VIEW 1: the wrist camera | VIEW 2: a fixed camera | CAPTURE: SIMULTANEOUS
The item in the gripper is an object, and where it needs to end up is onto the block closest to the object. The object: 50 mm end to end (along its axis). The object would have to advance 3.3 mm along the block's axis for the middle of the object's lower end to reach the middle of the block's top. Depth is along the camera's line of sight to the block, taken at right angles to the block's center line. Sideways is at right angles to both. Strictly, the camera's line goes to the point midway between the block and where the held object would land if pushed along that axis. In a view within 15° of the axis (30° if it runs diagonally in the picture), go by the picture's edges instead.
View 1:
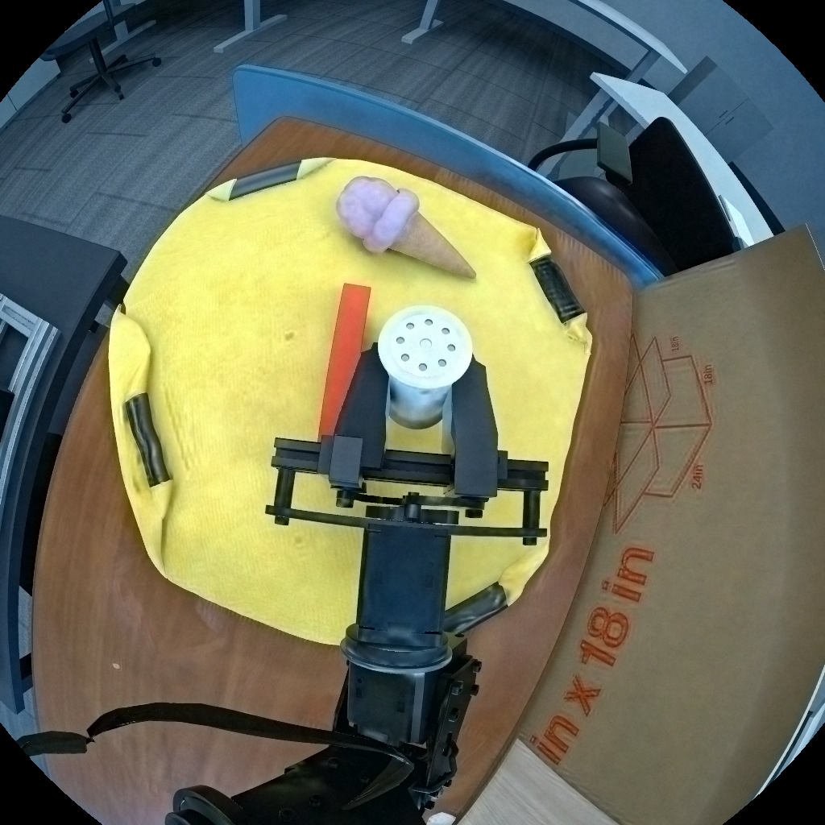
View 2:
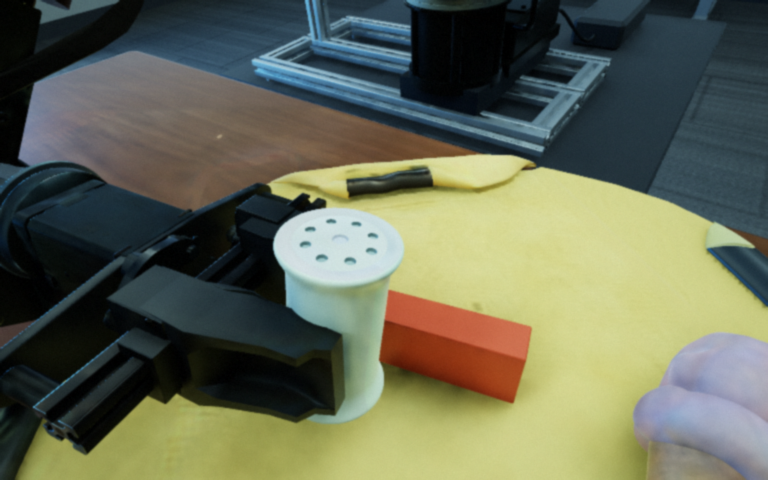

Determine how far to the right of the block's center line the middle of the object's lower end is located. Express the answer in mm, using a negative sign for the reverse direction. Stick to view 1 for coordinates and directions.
+33.9

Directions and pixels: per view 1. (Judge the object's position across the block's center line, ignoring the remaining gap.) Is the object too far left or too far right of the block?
right

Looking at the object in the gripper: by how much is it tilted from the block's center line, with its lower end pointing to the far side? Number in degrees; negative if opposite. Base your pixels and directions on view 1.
-1.5

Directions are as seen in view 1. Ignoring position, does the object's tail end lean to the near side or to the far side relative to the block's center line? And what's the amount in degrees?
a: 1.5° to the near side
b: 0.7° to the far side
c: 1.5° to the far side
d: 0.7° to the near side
c

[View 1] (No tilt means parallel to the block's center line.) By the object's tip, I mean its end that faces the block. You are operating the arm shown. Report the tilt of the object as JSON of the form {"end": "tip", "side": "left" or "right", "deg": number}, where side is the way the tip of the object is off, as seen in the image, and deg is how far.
{"end": "tip", "side": "right", "deg": 12.4}

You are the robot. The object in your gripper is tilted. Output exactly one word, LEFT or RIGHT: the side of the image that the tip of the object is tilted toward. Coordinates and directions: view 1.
RIGHT
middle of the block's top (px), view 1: [343, 369]
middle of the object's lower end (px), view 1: [416, 396]
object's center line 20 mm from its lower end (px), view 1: [419, 379]
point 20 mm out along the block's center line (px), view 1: [345, 355]
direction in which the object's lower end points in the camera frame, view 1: [-0.05, 0.29, 0.96]
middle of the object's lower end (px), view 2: [332, 378]
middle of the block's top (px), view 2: [398, 307]
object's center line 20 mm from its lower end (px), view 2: [335, 331]
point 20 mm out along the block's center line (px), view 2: [395, 267]
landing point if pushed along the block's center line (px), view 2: [334, 384]
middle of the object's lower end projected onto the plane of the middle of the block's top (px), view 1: [414, 398]

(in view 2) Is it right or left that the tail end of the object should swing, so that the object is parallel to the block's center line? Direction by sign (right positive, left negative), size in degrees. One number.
-10.7
